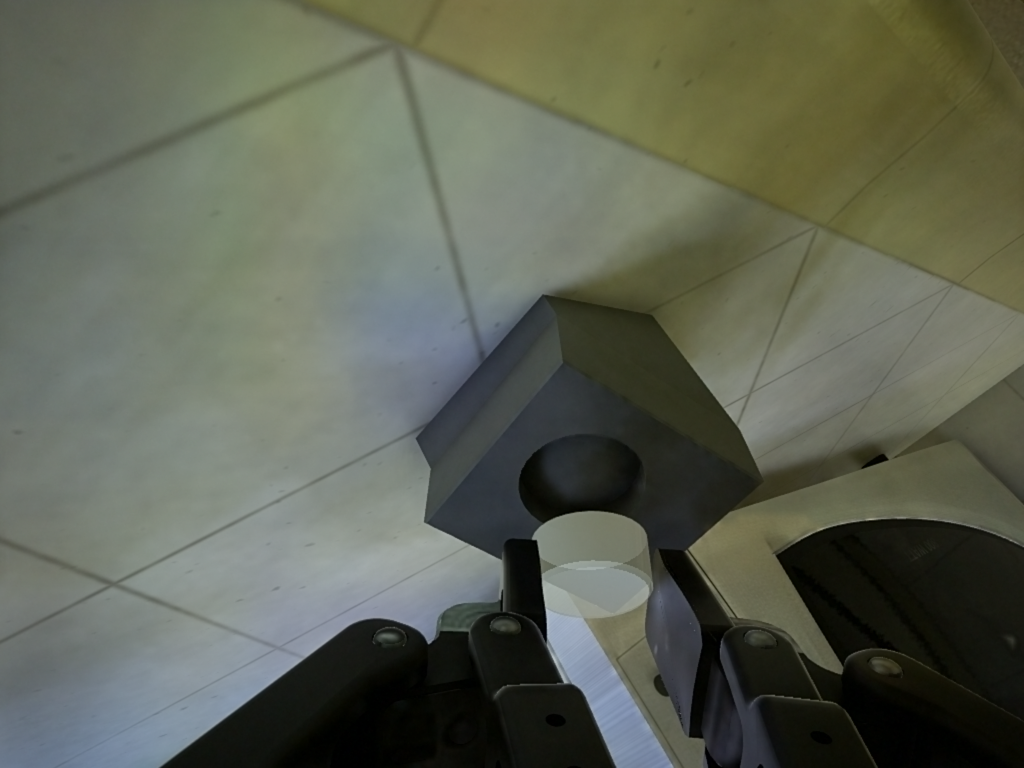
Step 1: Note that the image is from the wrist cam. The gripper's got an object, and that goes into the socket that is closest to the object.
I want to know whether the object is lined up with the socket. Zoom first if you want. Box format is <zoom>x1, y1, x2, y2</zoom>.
<zoom>450, 350, 710, 610</zoom>
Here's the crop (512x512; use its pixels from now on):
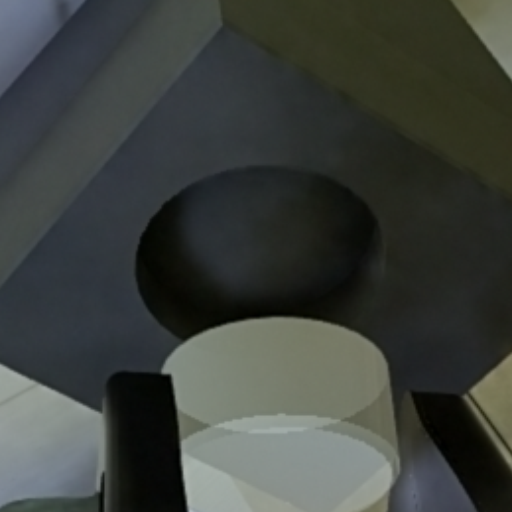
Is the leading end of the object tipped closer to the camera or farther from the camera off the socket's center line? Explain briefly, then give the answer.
If it were straight, the object would be seen about 45° from end-on
It's seen about 60° from end-on
Its tail end leans 60 - 45 = 15° farther from the camera, so its leading end points closer to the camera
So: Closer
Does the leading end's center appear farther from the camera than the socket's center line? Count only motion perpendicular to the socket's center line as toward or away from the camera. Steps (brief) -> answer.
Leading end at x=274, y=378, socket at x=260, y=265
Gap along the axis ≈ 7.7 mm
Pushed straight in, it lands at x=267, y=333
Its miss has a component of 68.4 px farther from the camera
Scale that way ≈ 6.17 px/mm
Offset = 68.4 / 6.17 = 11.1 mm
So: Yes
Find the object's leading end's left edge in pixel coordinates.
x=161, y=386
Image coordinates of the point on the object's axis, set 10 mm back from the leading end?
x=279, y=456
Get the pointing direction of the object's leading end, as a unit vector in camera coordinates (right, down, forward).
[0.01, -0.74, 0.67]
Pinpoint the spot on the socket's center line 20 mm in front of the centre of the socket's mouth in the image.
x=277, y=387
